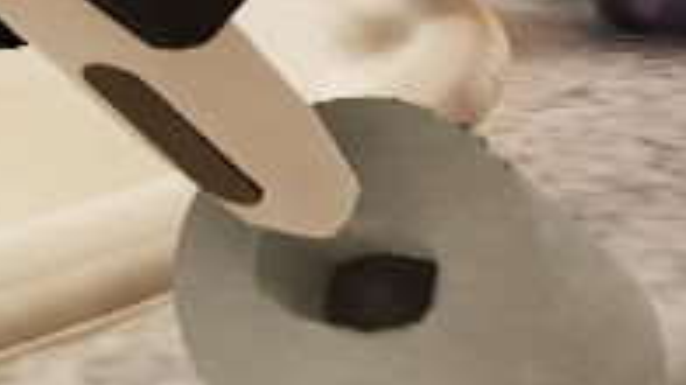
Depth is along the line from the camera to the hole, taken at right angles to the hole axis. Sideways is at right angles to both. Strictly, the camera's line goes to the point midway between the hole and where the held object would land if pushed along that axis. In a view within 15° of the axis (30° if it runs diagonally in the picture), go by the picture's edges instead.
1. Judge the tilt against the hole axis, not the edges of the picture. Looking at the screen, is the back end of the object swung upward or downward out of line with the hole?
upward
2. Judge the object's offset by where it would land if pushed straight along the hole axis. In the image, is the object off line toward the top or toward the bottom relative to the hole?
Toward the top
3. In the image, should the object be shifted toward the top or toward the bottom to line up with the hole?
Toward the bottom
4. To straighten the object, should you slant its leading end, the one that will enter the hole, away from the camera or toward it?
away
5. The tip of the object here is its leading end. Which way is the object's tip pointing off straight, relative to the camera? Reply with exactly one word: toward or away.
toward
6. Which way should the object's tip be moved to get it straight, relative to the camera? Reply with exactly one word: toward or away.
away
